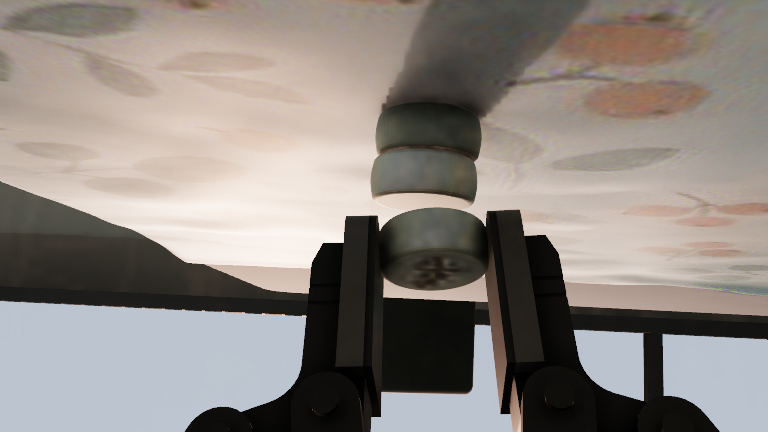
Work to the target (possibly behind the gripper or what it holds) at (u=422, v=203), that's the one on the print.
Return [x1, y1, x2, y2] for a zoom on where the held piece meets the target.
[300, 120, 560, 380]
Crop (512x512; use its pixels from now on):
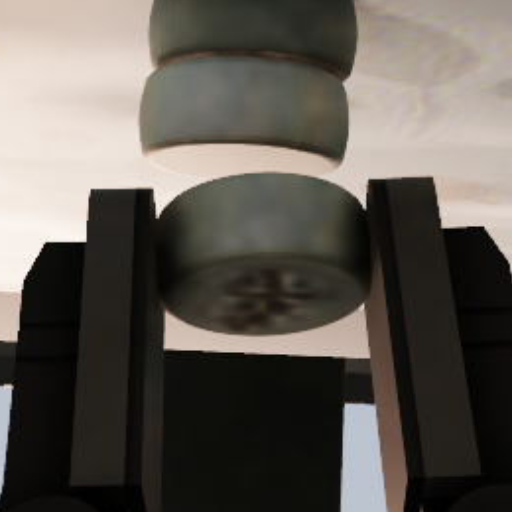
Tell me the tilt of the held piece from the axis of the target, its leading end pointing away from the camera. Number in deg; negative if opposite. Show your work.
If it were straight, the held piece would be seen about 80° from end-on
It's seen about 63° from end-on
Its tail end leans 80 - 63 = 17° towards the camera, so its leading end points away from the camera
=> 17
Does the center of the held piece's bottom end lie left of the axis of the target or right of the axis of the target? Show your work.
Leading end at (260, 217), target at (241, 164)
Gap along the axis ≈ 7.1 mm
Pushed straight on, it lands at (262, 156)
Its miss has a component of 20.8 px right
Scale that way ≈ 8.62 px/mm
Offset = 20.8 / 8.62 = 2.4 mm
=> right
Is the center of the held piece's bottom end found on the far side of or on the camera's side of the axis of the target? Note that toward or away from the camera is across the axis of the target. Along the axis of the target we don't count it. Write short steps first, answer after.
Leading end at (260, 217), target at (241, 164)
Gap along the axis ≈ 7.1 mm
Pushed straight on, it lands at (262, 156)
Its miss has a component of 8.6 px towards the camera
Scale that way ≈ 1.79 px/mm
Offset = 8.6 / 1.79 = 4.8 mm
=> camera's side
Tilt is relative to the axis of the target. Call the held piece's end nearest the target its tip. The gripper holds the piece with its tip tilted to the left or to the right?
The tip is tilted to the left.
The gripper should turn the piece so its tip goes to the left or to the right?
So the tip goes to the right.
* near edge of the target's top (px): (242, 141)
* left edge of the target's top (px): (140, 160)
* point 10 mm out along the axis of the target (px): (238, 248)
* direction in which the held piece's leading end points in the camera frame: [-0.02, -0.88, 0.47]
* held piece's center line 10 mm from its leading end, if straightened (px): (256, 305)
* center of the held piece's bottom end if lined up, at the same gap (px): (239, 223)
